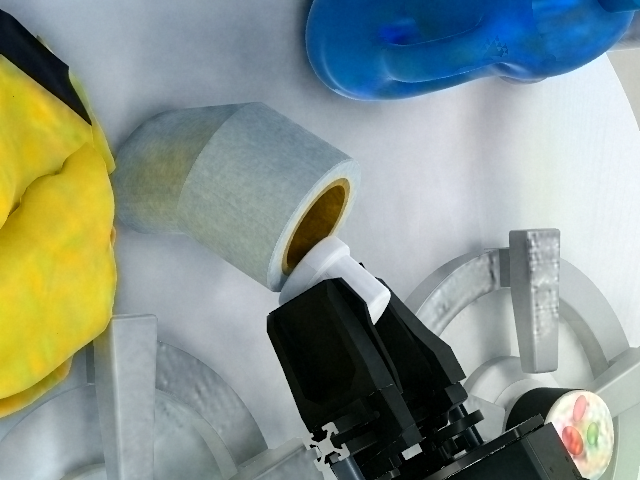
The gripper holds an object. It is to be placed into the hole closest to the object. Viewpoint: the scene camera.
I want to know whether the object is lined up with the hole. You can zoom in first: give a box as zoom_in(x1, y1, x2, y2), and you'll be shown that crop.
zoom_in(220, 140, 470, 390)
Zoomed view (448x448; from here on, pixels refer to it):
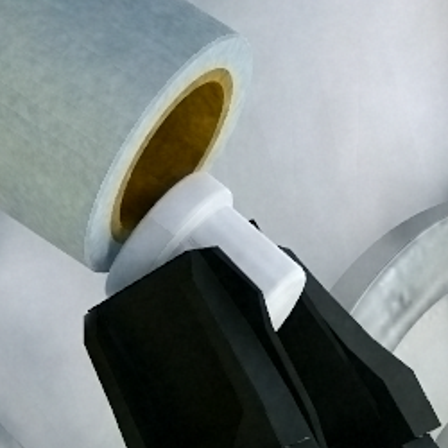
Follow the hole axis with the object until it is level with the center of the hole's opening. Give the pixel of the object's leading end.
(145, 227)
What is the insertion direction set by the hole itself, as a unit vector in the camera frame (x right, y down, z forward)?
[-0.80, -0.52, 0.30]
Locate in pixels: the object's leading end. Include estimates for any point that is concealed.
(154, 233)
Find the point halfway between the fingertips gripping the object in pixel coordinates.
(172, 258)
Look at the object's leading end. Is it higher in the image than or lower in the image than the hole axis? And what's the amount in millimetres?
12 mm lower
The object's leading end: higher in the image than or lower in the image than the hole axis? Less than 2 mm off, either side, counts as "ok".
Lower
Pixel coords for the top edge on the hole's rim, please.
(219, 83)
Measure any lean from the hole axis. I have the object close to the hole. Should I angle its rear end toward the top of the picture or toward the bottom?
Top
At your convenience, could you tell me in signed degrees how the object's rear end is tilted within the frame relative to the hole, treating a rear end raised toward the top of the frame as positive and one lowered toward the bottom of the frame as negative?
-5°
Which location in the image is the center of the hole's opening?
(172, 156)
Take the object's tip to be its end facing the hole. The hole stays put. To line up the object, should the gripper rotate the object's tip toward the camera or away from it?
Rotate the tip 3° away from the camera.
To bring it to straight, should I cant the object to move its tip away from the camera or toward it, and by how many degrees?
Tip away from the camera, 3°
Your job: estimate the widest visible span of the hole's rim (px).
174
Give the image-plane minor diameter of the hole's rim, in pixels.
54
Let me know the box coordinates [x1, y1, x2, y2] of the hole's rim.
[119, 81, 223, 230]
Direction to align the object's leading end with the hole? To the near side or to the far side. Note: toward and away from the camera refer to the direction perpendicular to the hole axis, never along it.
Near side
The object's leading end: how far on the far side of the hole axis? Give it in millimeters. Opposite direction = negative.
8
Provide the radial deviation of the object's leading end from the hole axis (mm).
14
